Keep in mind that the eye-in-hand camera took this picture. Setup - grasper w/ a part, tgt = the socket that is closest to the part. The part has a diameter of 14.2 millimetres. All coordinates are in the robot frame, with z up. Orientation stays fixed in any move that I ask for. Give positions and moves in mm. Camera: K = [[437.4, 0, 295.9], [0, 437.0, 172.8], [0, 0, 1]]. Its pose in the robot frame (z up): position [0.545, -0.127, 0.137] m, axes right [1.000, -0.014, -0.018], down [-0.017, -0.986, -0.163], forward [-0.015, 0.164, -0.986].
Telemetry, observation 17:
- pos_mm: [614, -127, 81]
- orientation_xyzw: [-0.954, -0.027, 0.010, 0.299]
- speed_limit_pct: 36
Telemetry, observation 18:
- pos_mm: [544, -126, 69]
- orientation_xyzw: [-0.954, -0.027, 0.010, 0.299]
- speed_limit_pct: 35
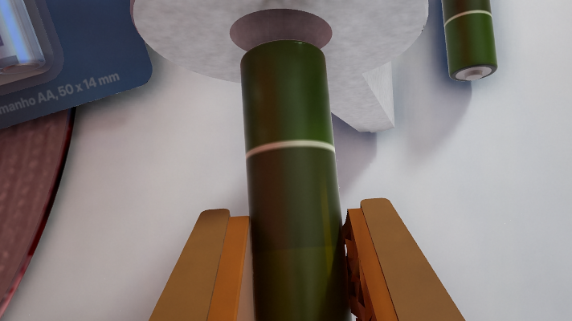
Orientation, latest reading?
[-0.954, -0.027, 0.010, 0.299]
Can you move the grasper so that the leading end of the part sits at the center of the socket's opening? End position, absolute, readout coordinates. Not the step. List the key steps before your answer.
Now at [544, -126, 69]
Move by [0, 3, -1]
x: 544 + 0 = 544
y: -126 + 3 = -123
z: 69 - 1 = 68
So: [544, -123, 68]
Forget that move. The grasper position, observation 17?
[614, -127, 81]
